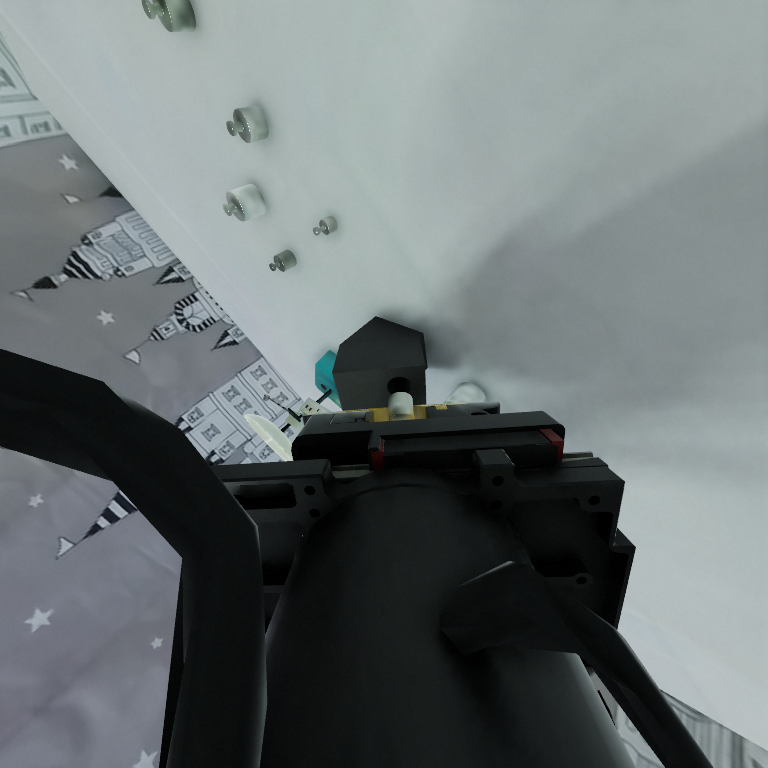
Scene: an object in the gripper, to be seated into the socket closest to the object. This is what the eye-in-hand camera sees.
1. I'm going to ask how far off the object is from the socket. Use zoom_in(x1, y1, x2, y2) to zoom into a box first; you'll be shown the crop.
zoom_in(340, 340, 440, 440)
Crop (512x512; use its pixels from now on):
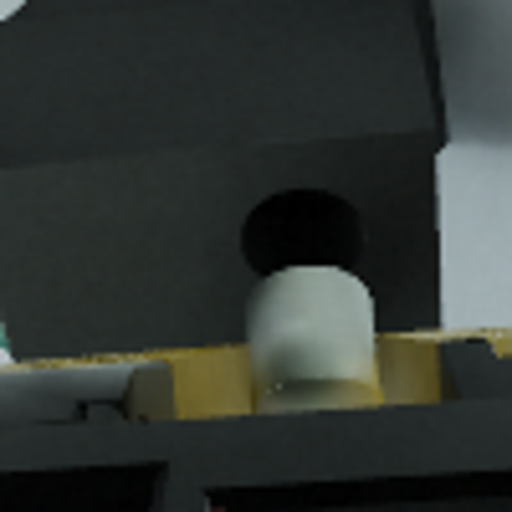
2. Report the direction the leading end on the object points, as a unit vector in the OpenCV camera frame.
[-0.03, -0.78, 0.63]
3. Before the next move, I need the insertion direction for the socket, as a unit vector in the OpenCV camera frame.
[0.01, -0.60, 0.80]
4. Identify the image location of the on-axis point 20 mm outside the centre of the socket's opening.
(309, 353)
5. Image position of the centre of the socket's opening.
(303, 240)
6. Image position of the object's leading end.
(307, 300)
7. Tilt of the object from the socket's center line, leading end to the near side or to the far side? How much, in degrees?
Near side, 14°
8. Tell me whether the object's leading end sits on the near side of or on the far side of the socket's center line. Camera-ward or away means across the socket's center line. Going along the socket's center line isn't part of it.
Far side
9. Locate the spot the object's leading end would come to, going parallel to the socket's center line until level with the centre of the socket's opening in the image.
(304, 250)
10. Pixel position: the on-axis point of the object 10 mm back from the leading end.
(313, 374)
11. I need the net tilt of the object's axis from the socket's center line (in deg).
14°
